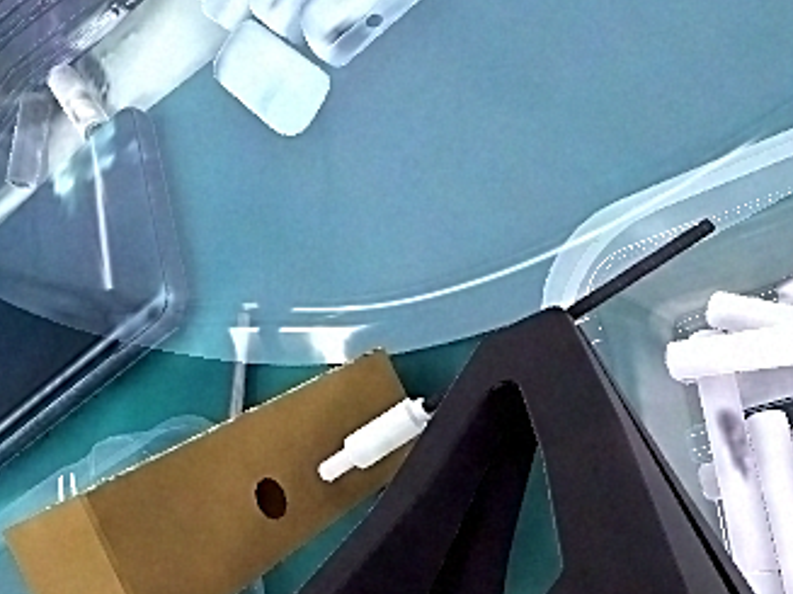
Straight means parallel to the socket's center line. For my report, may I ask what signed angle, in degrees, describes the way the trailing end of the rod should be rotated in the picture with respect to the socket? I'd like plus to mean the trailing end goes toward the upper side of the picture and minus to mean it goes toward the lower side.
-9.2°

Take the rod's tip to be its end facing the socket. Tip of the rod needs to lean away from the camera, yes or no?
Yes

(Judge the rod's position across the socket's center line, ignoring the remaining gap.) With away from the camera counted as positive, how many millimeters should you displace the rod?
-5.9 mm

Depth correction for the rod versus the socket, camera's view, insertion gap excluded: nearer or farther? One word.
nearer
